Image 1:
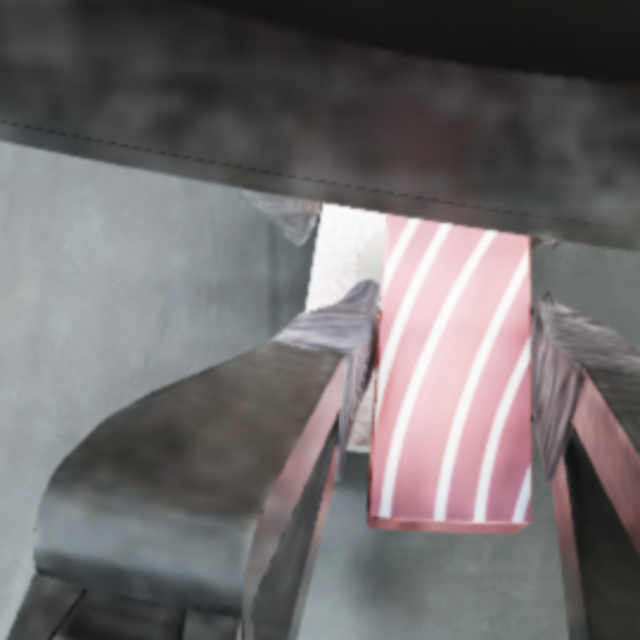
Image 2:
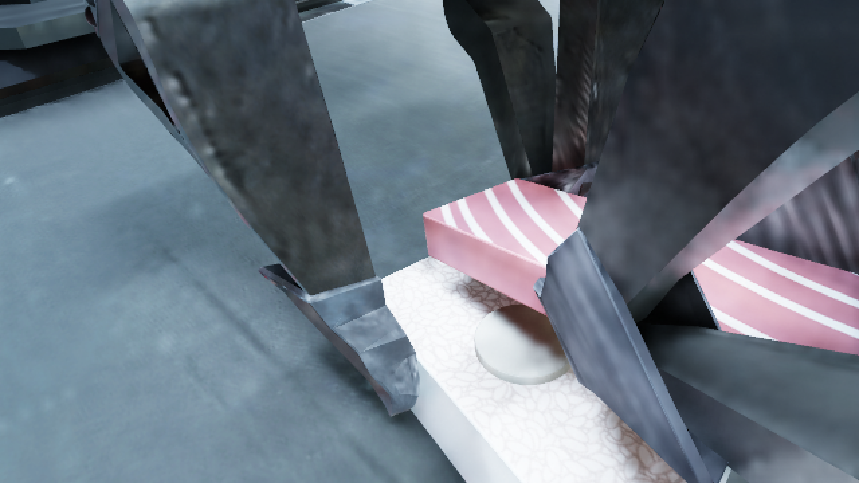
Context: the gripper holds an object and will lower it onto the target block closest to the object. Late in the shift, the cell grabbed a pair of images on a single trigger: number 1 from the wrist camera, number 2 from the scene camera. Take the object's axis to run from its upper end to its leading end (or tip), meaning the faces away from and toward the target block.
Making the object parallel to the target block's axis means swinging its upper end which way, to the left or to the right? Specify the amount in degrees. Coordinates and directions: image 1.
4° left
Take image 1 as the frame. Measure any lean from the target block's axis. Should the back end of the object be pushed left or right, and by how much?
Left, 4°
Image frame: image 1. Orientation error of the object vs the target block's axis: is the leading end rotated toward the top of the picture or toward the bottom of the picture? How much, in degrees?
12° down
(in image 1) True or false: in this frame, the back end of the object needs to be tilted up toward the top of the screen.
False
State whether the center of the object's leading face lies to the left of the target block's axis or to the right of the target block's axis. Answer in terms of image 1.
Right
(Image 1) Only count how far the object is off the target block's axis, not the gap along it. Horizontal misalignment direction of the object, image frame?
right
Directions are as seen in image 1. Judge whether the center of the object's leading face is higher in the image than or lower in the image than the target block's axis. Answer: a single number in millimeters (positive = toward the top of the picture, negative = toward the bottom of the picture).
-12.3
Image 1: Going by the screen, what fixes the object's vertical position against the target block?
Bring it higher
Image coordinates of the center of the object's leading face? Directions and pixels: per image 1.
(450, 320)
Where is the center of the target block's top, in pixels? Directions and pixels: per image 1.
(404, 270)
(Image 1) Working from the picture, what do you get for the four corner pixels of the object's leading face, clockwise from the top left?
(392, 138), (517, 151), (523, 536), (365, 528)
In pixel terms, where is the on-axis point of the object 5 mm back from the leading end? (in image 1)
(454, 308)
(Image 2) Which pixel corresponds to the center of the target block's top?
(525, 337)
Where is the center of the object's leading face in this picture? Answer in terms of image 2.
(617, 297)
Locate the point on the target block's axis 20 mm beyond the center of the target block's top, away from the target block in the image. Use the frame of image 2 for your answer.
(529, 251)
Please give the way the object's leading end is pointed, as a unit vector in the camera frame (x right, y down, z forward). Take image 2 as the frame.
[0.14, 0.90, 0.41]
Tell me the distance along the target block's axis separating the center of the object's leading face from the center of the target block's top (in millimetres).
13.2
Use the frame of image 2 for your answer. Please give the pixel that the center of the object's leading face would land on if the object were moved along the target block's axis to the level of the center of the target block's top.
(608, 353)
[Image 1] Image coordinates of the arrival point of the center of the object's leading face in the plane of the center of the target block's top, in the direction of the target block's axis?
(446, 334)
